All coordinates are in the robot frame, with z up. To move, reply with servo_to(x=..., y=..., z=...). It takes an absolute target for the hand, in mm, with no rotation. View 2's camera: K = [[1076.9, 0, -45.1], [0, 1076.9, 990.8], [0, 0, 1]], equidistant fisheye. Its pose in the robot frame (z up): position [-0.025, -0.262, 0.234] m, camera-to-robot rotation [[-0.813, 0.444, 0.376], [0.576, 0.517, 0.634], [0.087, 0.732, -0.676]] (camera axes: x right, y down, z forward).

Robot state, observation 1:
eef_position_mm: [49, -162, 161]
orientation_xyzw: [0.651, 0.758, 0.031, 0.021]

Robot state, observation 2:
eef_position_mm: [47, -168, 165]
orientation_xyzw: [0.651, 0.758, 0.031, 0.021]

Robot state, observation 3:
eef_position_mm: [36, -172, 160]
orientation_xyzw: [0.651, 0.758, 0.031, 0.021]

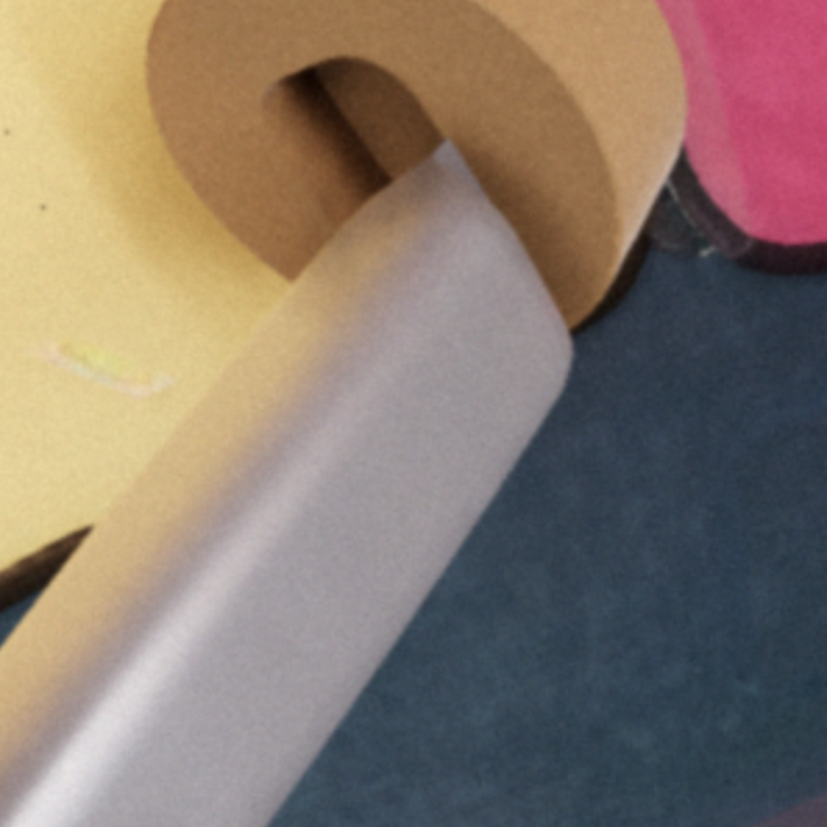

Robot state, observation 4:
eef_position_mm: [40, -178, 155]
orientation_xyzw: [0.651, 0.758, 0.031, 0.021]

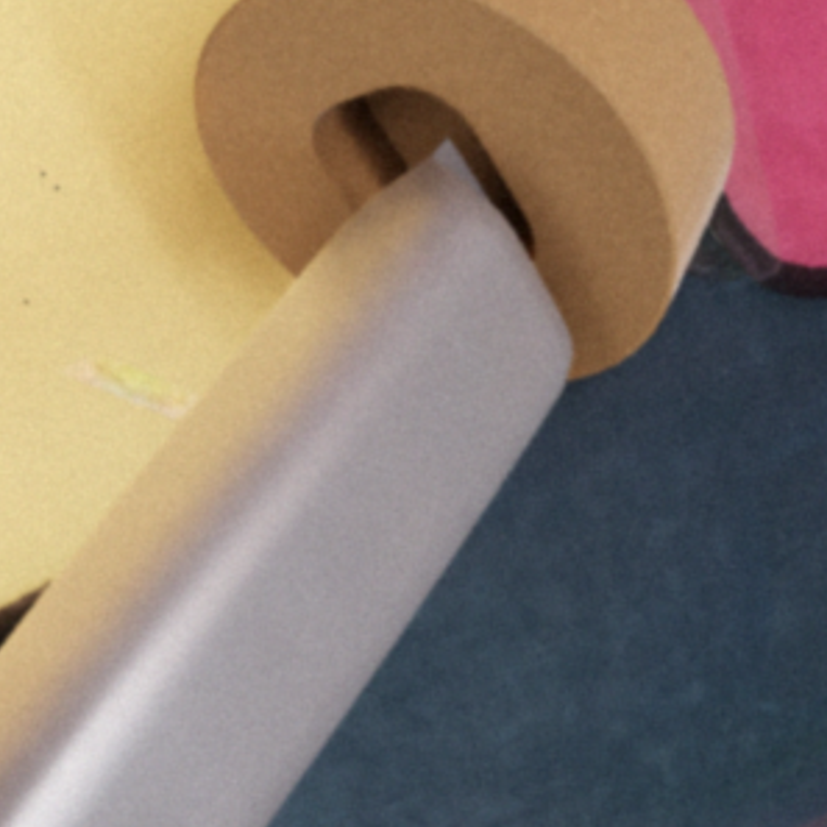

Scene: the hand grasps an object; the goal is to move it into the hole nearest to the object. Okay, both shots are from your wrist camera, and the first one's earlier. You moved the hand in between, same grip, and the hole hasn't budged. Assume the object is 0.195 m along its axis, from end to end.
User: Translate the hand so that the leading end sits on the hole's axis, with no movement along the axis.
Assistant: servo_to(x=48, y=-185, z=144)
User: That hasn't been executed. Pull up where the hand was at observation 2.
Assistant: [47, -168, 165]
